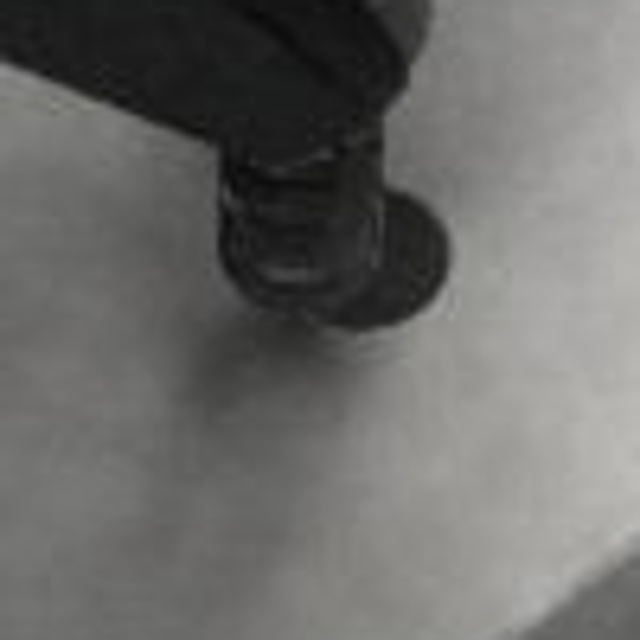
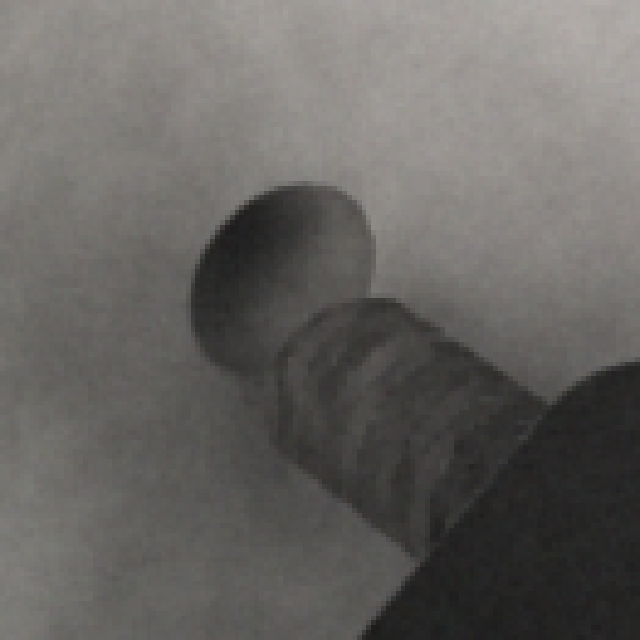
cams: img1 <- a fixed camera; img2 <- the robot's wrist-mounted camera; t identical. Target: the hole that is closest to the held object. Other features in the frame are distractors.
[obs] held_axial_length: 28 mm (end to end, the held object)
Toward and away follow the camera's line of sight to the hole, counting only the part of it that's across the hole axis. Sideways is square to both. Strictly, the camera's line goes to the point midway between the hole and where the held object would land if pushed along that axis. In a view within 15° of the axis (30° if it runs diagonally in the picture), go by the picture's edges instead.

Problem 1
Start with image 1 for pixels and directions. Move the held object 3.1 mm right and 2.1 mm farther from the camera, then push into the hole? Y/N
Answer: Yes. It's already straight, so go ahead.

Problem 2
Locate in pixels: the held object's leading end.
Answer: (299, 251)

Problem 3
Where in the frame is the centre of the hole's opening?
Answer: (360, 256)

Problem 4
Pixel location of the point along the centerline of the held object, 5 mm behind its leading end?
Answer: (300, 194)

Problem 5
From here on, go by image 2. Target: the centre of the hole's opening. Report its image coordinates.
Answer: (286, 282)

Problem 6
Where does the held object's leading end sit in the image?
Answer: (343, 379)

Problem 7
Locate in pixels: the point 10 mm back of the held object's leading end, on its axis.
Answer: (472, 473)

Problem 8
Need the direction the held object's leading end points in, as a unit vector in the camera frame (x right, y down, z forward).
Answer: [-0.63, -0.23, 0.74]

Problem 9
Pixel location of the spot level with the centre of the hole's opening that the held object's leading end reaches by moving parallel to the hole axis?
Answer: (307, 348)

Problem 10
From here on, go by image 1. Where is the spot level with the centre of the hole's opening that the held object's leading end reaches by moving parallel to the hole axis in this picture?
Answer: (301, 291)
